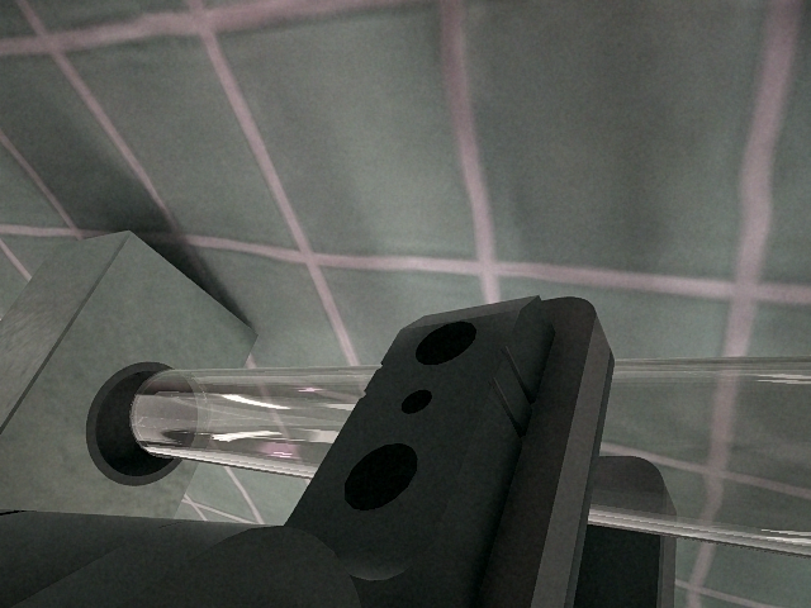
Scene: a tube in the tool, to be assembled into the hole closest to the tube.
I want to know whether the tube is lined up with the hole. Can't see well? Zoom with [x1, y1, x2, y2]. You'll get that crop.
[50, 170, 440, 560]
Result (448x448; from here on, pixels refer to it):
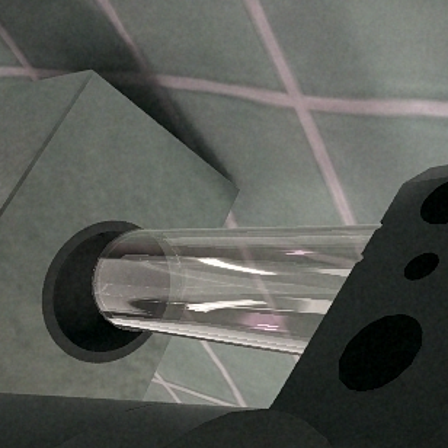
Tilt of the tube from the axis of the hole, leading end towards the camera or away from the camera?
away
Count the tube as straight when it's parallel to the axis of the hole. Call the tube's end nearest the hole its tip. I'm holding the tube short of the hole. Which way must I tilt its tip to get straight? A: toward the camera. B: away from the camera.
A
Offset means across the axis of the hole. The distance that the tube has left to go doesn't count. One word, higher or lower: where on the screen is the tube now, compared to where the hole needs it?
higher
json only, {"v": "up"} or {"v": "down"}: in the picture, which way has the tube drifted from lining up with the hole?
{"v": "up"}
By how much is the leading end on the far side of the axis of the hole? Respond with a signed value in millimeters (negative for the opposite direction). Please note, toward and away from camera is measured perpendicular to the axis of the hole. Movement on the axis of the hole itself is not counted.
4.0
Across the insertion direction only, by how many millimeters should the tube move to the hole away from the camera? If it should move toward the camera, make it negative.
-4.0 mm
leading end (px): (140, 278)
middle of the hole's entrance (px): (111, 290)
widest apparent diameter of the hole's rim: 125 px
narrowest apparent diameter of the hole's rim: 105 px
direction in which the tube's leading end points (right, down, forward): [-0.76, 0.08, 0.64]
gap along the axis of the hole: 2.7 mm
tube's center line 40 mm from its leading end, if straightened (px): (291, 291)
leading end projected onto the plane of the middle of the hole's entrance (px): (131, 278)
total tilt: 7 degrees
